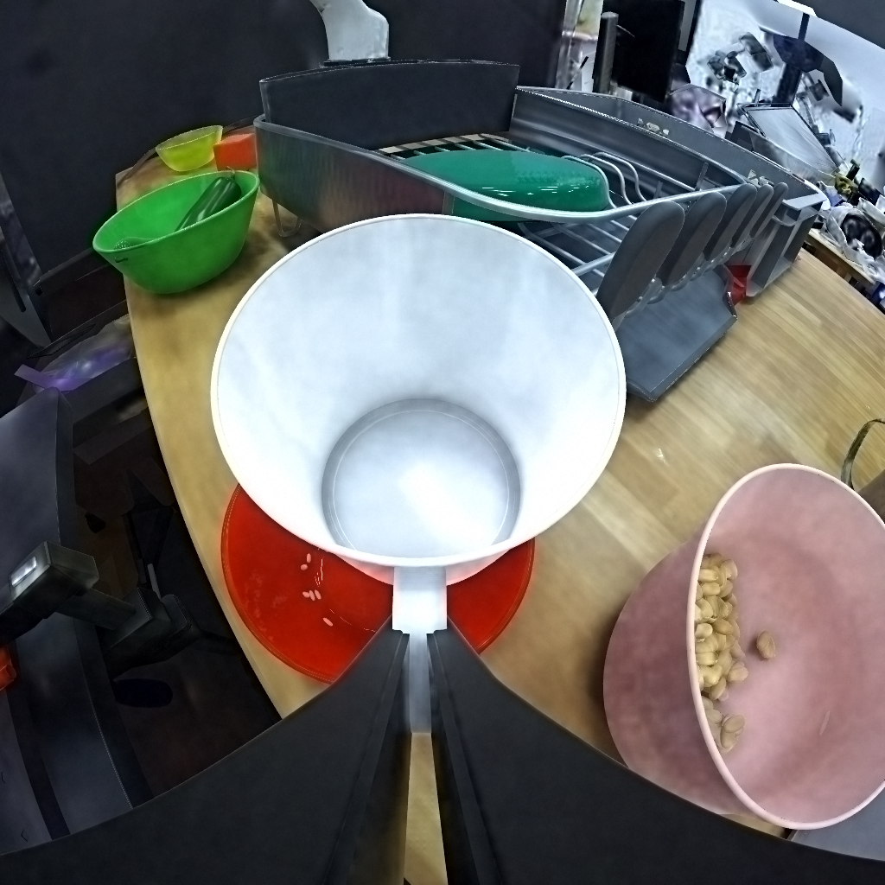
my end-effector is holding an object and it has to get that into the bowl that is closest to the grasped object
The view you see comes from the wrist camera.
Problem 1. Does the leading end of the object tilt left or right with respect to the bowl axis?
right
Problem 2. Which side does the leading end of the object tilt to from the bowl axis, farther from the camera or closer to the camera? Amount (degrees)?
farther, 12°
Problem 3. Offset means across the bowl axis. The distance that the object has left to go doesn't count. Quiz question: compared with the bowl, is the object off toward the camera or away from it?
Away from it
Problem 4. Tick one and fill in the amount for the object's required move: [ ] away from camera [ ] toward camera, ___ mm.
Toward camera, 8 mm
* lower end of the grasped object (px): (420, 488)
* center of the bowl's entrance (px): (373, 528)
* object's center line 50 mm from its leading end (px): (419, 422)
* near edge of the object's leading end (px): (433, 585)
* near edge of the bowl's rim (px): (388, 683)
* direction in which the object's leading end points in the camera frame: [-0.04, 0.40, 0.91]
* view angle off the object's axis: 18°
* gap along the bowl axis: 9 mm
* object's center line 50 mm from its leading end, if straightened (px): (421, 384)
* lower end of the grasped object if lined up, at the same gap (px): (370, 516)
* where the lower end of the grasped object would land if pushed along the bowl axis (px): (420, 502)
